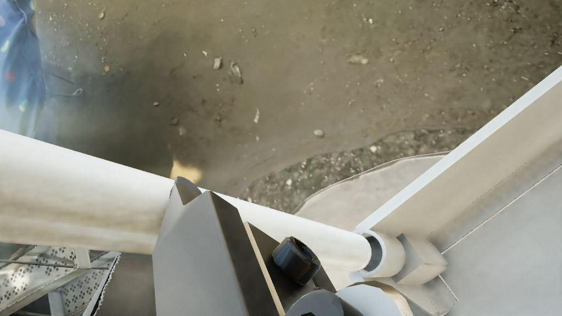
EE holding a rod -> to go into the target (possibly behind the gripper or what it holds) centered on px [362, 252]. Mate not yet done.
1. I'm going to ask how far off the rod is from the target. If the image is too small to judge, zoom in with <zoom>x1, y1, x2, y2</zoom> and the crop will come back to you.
<zoom>280, 196, 400, 316</zoom>
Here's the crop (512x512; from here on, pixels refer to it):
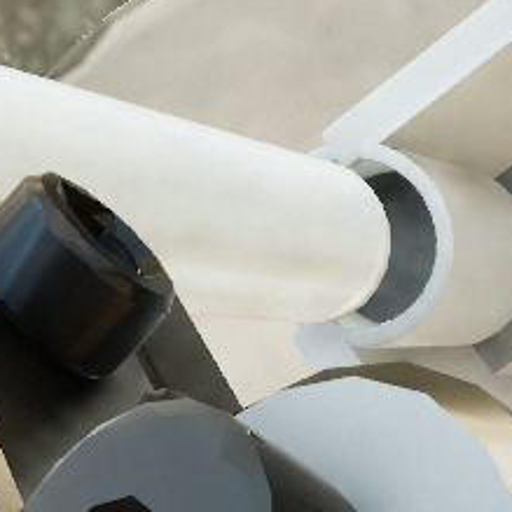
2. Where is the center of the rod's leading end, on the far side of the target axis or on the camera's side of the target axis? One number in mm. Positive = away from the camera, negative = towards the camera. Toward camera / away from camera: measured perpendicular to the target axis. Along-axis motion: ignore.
2.1
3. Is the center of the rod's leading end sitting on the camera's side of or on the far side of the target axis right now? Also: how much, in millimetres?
far side, 2.1 mm
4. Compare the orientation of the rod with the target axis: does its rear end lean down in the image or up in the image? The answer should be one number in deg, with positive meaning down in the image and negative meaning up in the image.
-1
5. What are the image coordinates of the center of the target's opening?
(353, 242)
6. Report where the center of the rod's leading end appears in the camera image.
(313, 241)
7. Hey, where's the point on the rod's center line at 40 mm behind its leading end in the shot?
(144, 209)
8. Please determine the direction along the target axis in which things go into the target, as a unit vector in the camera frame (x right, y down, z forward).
[0.44, 0.20, 0.88]
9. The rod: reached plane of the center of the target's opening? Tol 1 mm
no
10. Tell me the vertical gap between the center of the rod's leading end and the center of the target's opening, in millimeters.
5.0 mm
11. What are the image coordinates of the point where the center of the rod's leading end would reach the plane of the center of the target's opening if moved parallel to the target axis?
(330, 244)
